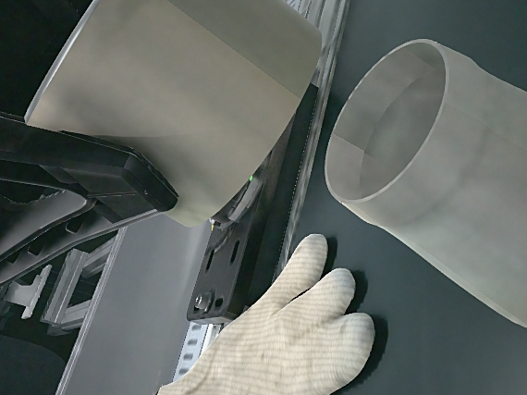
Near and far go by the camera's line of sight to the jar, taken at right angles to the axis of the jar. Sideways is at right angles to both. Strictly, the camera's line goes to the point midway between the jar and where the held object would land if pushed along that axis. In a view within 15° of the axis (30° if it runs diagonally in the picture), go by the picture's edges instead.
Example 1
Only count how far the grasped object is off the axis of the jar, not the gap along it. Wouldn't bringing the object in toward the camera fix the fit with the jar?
No
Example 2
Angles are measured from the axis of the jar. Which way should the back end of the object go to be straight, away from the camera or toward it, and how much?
Toward the camera, 4 degrees.
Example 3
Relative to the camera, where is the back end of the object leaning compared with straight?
Away from the camera
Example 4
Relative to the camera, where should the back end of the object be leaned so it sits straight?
Toward the camera
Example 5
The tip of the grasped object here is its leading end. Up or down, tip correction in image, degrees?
Up 6°
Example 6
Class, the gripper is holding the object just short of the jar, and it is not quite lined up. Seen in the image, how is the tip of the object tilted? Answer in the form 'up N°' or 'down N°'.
down 6°
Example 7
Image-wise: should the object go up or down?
Up
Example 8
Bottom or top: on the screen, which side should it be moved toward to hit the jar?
top
